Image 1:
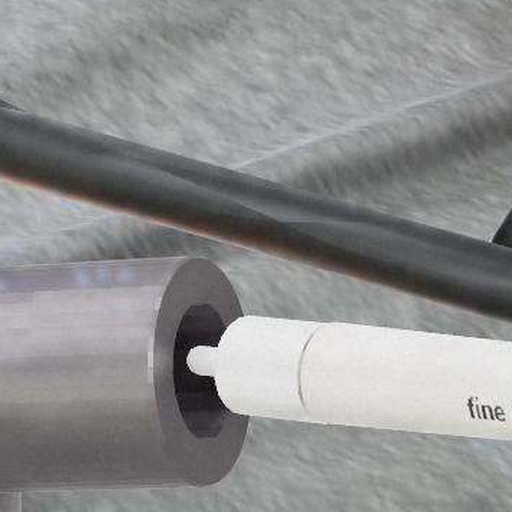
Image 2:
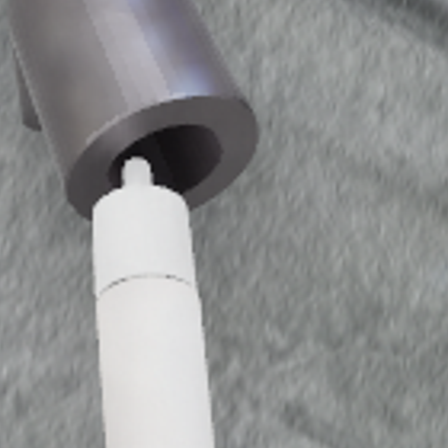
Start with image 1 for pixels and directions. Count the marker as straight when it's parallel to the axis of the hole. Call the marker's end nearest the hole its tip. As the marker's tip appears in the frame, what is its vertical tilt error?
Tip tilted up

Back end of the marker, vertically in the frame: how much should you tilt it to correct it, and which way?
7°, up

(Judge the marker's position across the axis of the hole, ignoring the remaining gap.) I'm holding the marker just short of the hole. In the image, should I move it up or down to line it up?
down

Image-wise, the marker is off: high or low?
High

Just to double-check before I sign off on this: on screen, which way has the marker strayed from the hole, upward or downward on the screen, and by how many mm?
Upward, 2 mm

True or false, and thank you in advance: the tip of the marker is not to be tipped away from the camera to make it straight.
True

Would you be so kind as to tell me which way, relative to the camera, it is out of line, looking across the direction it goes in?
Toward the camera
